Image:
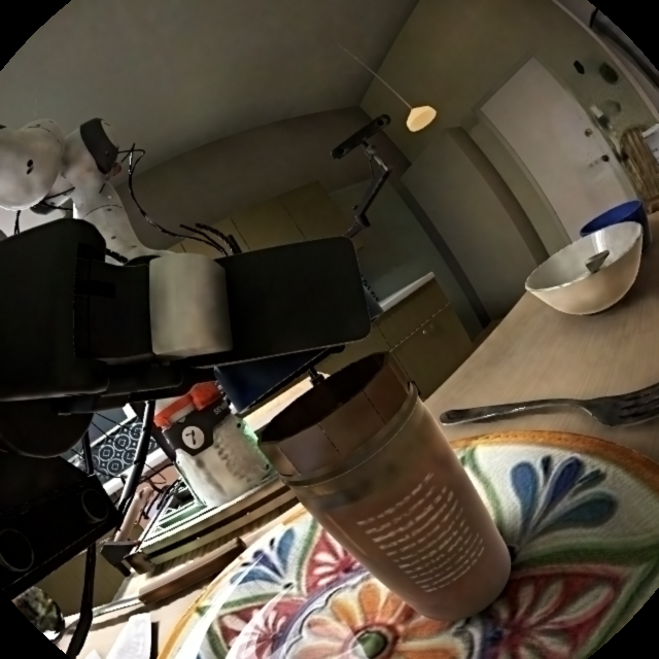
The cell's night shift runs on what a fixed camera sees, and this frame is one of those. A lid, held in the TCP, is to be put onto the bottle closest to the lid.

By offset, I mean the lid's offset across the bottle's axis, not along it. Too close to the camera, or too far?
Too far.
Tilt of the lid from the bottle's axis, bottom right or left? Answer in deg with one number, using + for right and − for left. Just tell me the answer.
2
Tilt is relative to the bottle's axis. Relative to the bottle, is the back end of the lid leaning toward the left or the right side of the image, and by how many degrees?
Toward the left side, 2 degrees
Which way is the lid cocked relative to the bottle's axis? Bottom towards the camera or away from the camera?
towards
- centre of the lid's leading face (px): [312, 364]
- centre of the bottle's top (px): [321, 394]
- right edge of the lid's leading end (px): [381, 315]
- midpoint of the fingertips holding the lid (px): [355, 310]
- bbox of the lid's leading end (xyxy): [239, 311, 384, 414]
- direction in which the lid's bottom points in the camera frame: [0.58, 0.81, -0.10]
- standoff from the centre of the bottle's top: 8.0 mm
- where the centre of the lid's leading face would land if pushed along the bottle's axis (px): [327, 387]
